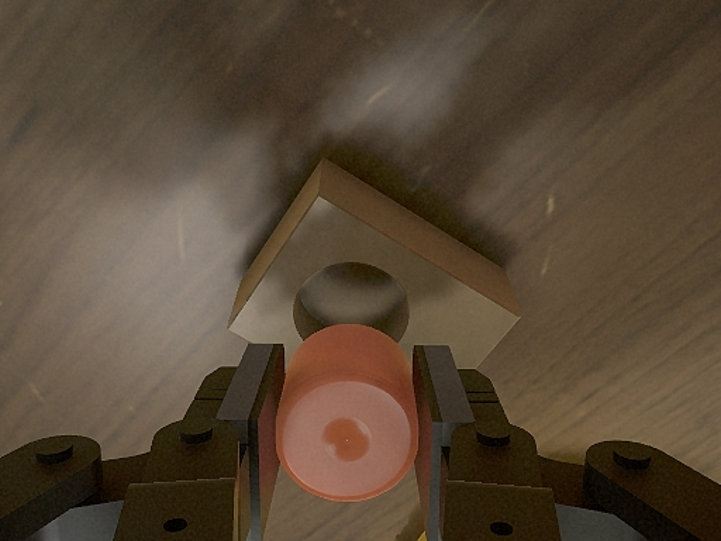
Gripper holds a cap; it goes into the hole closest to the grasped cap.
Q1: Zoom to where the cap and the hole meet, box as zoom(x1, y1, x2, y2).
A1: zoom(180, 180, 540, 540)
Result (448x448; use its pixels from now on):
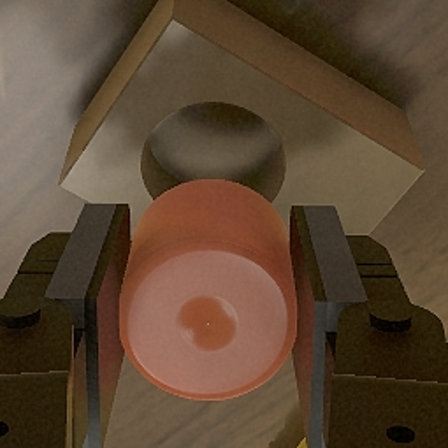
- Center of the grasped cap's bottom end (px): (211, 253)
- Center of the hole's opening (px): (213, 167)
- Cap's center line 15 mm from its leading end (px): (209, 293)
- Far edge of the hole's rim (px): (211, 228)
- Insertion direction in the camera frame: [0.00, -0.45, 0.89]
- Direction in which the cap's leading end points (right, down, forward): [0.01, -0.27, 0.96]
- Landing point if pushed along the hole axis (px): (213, 175)
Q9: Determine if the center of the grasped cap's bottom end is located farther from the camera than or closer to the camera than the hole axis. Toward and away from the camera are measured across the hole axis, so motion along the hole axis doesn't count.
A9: Farther
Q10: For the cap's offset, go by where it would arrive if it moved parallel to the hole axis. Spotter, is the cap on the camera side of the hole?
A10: No
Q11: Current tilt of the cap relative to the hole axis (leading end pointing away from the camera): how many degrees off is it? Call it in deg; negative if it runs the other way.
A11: 11
